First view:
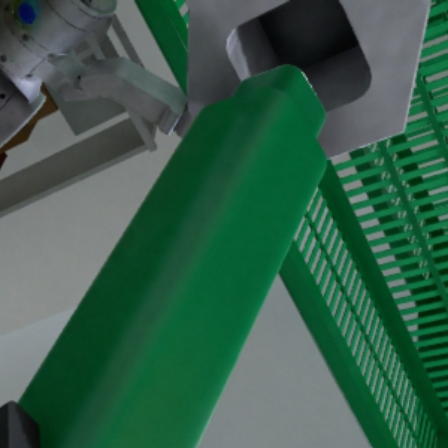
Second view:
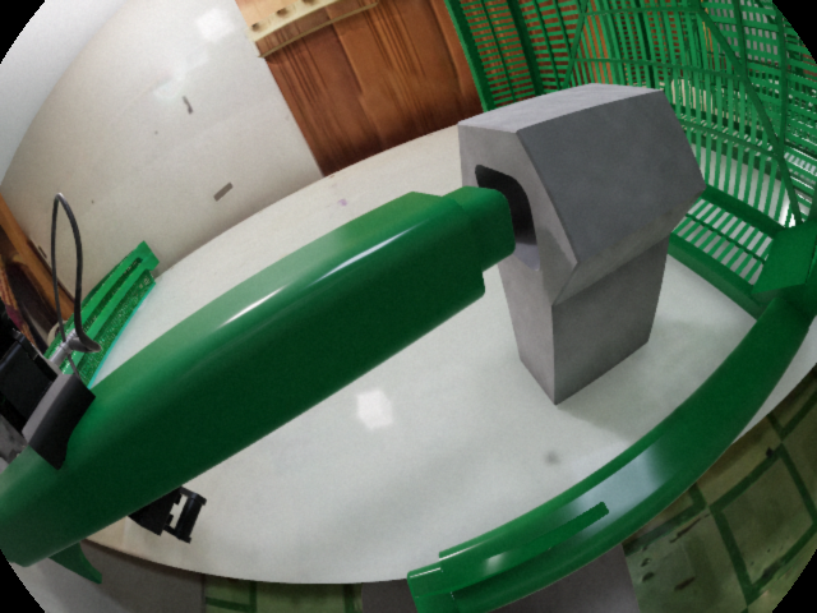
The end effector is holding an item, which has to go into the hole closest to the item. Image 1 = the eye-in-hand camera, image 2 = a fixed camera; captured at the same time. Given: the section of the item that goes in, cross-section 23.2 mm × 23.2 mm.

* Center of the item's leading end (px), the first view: (282, 100)
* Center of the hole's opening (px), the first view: (298, 63)
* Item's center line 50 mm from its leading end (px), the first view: (193, 265)
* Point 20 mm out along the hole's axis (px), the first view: (286, 104)
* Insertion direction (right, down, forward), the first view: [0.28, -0.61, 0.74]
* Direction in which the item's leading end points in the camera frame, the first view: [0.44, -0.73, 0.53]
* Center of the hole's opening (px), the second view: (506, 216)
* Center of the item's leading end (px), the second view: (489, 218)
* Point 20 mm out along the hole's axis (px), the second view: (438, 248)
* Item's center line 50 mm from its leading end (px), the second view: (295, 330)
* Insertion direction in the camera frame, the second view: [0.89, -0.45, 0.00]
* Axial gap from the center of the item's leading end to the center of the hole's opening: 6.7 mm
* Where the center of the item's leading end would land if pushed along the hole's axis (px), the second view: (512, 207)
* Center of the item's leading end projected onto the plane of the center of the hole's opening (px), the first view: (286, 87)
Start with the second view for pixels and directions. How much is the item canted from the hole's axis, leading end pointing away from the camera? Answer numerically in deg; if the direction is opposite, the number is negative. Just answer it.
16
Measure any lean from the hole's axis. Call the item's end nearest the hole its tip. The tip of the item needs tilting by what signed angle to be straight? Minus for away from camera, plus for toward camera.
+16°
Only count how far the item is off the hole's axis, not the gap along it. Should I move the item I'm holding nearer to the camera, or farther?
I should move it farther.
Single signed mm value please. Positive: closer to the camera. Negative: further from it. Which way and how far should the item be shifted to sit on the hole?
-5.9
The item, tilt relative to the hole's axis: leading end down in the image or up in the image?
Up
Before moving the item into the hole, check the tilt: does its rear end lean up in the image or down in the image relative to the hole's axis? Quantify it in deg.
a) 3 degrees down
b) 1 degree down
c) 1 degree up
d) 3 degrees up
a
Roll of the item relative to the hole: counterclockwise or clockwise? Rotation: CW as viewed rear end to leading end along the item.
Counterclockwise
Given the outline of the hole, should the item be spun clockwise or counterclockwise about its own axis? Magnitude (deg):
Clockwise, 2 degrees
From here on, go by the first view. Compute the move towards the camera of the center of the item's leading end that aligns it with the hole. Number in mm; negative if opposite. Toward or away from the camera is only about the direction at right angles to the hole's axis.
6.0
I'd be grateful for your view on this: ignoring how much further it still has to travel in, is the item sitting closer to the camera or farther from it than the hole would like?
farther
